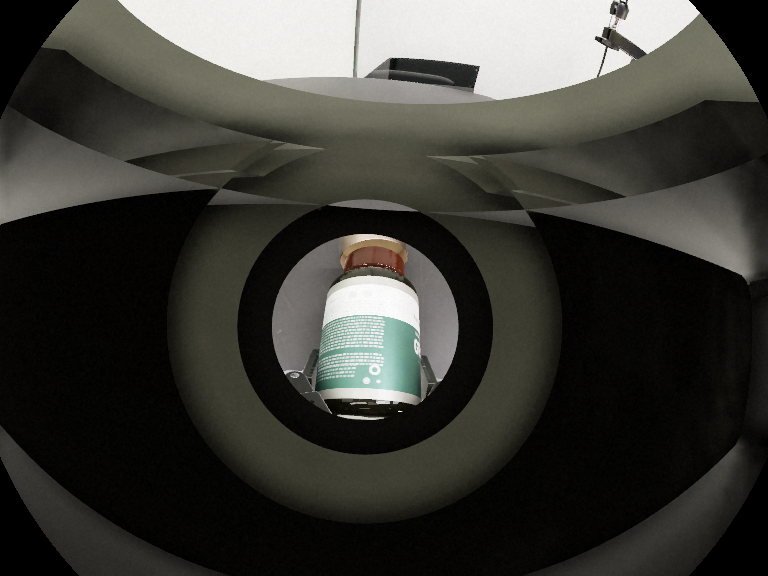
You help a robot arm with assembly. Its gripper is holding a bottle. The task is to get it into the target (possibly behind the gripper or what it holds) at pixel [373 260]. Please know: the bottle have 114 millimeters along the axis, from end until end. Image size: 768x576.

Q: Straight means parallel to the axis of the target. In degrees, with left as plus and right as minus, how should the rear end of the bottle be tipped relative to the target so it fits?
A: -6°
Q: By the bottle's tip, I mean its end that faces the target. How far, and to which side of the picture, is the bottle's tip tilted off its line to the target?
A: 6° to the right
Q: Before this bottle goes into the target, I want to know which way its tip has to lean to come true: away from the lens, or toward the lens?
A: Toward the lens
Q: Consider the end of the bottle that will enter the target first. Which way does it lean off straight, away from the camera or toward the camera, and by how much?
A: Away from the camera, 5°
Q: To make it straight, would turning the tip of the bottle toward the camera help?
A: Yes
